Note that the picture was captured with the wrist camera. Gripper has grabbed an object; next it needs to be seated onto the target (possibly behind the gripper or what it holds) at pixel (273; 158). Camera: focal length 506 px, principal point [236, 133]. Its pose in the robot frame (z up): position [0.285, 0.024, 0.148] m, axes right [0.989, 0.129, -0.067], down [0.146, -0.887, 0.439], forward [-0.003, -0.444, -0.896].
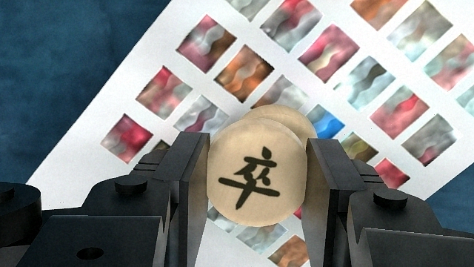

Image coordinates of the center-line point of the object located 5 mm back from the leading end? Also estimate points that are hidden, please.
[256, 172]

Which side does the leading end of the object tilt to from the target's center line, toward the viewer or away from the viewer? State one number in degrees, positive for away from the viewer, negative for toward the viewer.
10.1

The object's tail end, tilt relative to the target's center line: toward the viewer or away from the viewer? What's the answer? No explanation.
Toward

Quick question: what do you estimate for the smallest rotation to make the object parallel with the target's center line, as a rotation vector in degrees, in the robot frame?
[10, 0, 0]

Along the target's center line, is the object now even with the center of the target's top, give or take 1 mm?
No

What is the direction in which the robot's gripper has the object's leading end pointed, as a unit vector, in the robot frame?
[0.00, -0.18, -0.98]

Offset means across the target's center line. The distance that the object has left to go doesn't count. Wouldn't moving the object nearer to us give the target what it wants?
No

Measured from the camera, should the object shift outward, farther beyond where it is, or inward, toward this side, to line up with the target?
Outward

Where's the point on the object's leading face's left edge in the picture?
[206, 163]

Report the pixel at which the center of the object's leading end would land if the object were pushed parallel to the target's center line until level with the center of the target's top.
[258, 144]

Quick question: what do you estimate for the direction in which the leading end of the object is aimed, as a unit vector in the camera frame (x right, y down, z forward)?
[0.04, -0.28, 0.96]

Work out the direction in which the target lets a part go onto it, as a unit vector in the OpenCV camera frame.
[0.07, -0.44, 0.90]

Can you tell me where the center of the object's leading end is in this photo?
[256, 165]

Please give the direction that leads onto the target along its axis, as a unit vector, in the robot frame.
[0.00, 0.00, -1.00]

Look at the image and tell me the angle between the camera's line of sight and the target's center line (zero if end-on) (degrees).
28.9°
